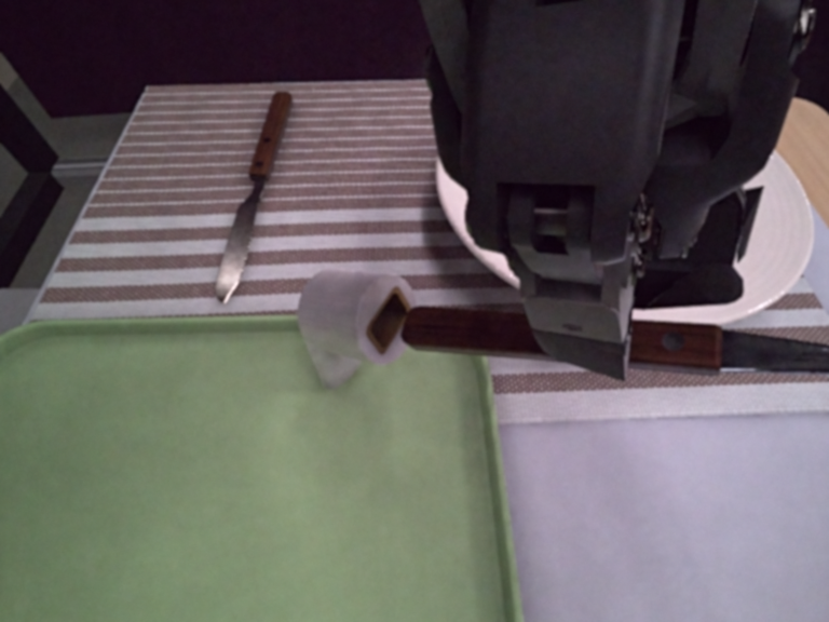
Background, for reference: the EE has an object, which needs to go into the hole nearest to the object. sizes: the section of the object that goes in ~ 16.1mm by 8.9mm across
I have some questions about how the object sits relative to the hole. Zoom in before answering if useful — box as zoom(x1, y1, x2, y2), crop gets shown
zoom(370, 220, 580, 430)
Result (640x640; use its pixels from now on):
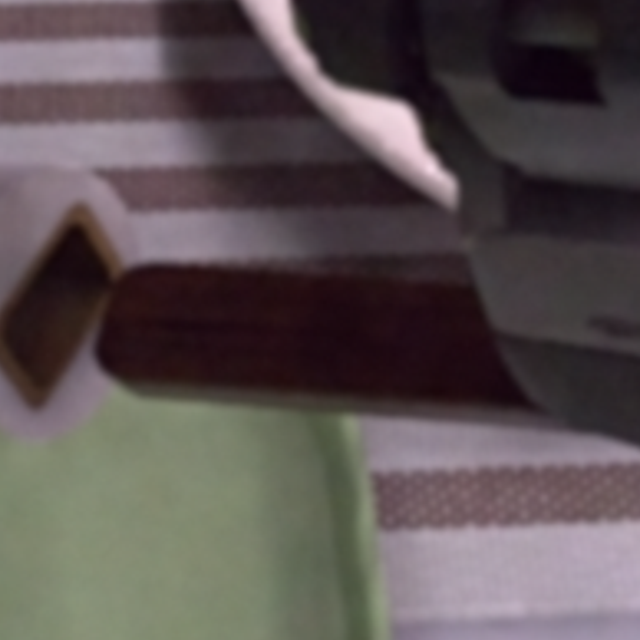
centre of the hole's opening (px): (58, 304)
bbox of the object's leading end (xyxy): [82, 264, 144, 389]
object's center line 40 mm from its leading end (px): (417, 351)
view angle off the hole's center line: 51°
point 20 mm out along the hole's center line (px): (186, 327)
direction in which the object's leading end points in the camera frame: [-0.84, -0.05, 0.54]
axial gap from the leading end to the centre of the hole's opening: 7.5 mm
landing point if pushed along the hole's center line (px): (68, 318)
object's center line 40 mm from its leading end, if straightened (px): (404, 379)
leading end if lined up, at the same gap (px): (104, 312)

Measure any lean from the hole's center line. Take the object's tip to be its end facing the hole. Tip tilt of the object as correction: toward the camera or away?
As correction, the tip should be tilted 4° away from the camera.

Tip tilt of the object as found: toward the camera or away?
As found, the tip is tilted 4° toward the camera.

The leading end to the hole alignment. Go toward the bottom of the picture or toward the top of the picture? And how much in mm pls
up, 1.5 mm

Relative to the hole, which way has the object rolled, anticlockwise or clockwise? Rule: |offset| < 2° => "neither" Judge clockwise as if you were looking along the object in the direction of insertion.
anticlockwise

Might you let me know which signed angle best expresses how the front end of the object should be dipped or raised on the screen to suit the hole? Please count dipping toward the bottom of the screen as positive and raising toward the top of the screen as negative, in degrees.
-5°

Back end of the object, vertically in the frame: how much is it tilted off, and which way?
5°, up

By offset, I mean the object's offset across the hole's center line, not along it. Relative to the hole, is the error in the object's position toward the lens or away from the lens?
Away from the lens

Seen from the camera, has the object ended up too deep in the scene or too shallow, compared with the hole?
Too deep
